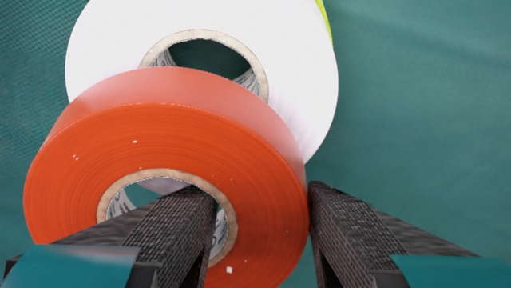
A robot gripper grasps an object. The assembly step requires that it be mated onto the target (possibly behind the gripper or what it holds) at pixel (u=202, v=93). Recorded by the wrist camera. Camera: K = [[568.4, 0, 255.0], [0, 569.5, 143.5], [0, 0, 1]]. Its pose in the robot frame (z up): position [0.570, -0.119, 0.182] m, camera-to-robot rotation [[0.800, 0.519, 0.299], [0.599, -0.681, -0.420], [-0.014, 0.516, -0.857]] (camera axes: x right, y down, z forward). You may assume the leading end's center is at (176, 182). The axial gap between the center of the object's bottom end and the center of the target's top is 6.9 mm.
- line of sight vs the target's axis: 26.7°
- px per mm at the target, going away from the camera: 3.2
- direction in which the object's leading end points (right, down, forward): [0.02, -0.55, 0.83]
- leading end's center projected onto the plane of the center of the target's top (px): (179, 169)
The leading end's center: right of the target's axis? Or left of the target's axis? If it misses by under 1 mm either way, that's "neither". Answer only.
left
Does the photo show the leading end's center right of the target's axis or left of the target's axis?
left
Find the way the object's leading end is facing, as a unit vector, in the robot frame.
[-0.02, 0.04, -1.00]
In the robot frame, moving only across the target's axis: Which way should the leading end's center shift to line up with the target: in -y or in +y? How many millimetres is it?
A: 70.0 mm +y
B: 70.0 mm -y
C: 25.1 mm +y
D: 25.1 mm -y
C
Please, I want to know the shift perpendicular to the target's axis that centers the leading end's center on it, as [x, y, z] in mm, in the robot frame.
[-8.8, 25.1, 0.0]
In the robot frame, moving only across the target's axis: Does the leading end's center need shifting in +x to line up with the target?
no
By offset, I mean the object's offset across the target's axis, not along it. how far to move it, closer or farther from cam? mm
closer, 26.6 mm
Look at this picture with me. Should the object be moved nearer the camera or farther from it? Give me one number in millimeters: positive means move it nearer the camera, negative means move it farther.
+26.6 mm
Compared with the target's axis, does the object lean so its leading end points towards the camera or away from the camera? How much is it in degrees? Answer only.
2.5° towards
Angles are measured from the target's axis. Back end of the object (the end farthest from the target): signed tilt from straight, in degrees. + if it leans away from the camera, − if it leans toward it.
2.5°
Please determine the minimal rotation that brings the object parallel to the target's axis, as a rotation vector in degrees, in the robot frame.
[-2, -1, 0]
